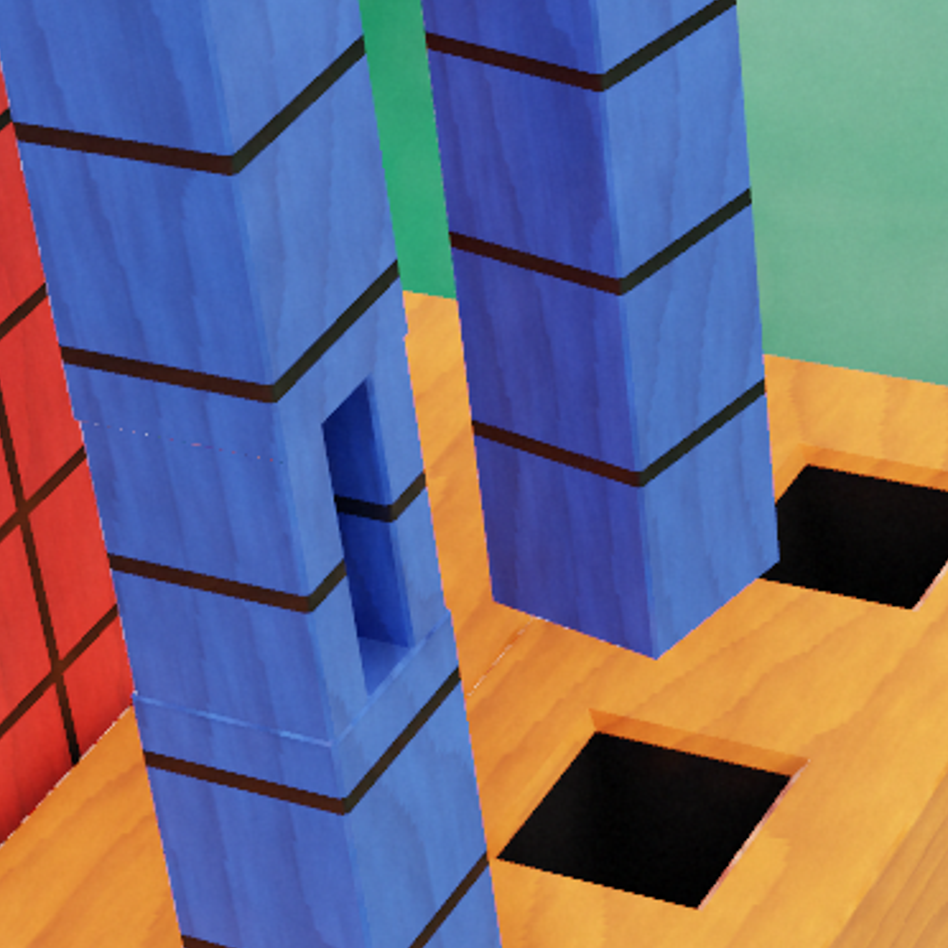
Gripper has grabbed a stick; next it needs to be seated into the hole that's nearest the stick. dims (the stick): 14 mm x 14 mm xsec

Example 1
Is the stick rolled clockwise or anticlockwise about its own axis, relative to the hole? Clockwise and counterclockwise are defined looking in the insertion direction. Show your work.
Across its lower end, its midline runs from [554, 554] to [720, 612]
Matched to the hole, that would run from [543, 564] to [730, 602]
So it's rolled about 10° clockwise
Final answer: clockwise

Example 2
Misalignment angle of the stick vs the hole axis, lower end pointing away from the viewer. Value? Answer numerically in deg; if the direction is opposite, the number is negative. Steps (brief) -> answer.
If it were straight, the stick would be seen about 55° from end-on
It's seen about 57° from end-on
Its tail end leans 57 - 55 = 2° away from the viewer, so its lower end points toward the viewer
Final answer: -2

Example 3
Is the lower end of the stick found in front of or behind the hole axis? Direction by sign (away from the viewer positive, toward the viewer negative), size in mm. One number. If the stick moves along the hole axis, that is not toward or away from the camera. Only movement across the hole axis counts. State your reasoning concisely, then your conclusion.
Lower end at [636, 583], hole at [643, 806]
Gap along the axis ≈ 17.7 mm
Pushed straight in, it lands at [661, 790]
Its miss has a component of 13.9 px away from the viewer
Scale that way ≈ 8.9 px/mm
Offset = 13.9 / 8.9 = 1.6 mm
Final answer: 1.6

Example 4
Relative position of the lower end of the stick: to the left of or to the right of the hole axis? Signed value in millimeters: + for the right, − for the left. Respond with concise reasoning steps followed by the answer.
Lower end at [636, 583], hole at [643, 806]
Gap along the axis ≈ 17.7 mm
Pushed straight in, it lands at [661, 790]
Its miss has a component of 20.0 px to the right
Scale that way ≈ 14.47 px/mm
Offset = 20.0 / 14.47 = 1.4 mm
Final answer: 1.4

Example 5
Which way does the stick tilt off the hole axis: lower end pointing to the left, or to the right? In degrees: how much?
left, 1 deg

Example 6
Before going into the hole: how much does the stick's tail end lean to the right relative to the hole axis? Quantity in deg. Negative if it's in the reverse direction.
1

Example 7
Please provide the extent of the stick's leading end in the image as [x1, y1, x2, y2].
[490, 507, 782, 663]

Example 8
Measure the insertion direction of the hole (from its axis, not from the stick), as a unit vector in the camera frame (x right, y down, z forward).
[0.15, 0.83, 0.54]

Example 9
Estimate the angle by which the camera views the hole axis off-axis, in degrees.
52 deg

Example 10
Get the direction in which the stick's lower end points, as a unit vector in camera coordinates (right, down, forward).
[0.13, 0.85, 0.51]

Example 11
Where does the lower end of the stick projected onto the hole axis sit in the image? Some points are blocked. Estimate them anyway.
[617, 598]
